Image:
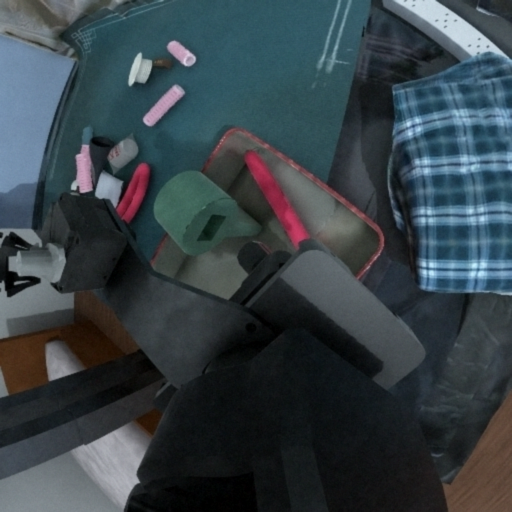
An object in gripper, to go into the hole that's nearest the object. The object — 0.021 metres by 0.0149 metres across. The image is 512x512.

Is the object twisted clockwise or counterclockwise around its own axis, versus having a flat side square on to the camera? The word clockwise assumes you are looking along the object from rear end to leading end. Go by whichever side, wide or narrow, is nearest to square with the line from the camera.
counterclockwise
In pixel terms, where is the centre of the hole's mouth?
(211, 228)
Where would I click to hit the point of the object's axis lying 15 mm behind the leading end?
(259, 261)
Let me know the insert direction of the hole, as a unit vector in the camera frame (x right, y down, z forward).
[-0.69, -0.64, 0.33]
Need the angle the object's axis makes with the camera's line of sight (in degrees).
69.0 deg
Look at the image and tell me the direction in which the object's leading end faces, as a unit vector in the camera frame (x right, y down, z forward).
[-0.64, -0.70, 0.31]
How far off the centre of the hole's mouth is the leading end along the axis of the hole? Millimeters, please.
33.6 mm
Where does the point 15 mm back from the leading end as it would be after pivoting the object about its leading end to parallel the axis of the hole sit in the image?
(260, 260)
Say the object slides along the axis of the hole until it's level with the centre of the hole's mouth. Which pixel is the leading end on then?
(218, 221)
